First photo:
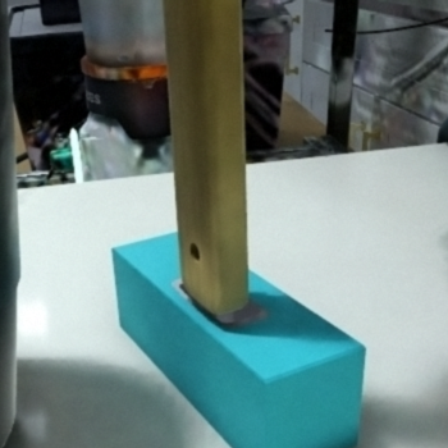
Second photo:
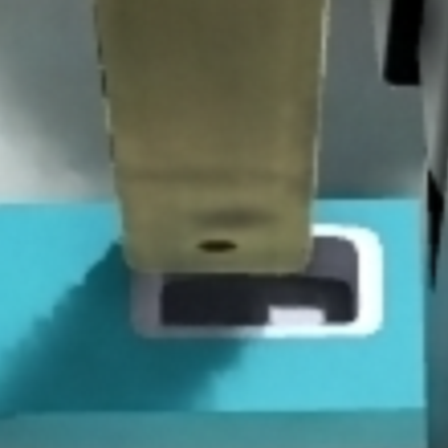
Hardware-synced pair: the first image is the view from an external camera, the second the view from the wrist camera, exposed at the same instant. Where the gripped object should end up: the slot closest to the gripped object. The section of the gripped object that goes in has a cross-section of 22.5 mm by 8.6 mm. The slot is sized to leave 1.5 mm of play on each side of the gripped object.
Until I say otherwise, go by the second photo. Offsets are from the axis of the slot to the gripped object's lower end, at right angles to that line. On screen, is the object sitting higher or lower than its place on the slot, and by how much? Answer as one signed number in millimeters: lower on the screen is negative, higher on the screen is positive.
+4 mm
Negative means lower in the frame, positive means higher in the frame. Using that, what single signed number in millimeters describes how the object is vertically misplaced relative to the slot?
+4 mm
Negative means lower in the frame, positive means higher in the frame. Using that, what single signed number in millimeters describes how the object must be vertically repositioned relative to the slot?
-4 mm
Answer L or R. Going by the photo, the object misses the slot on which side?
L
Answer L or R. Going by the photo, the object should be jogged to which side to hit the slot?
R
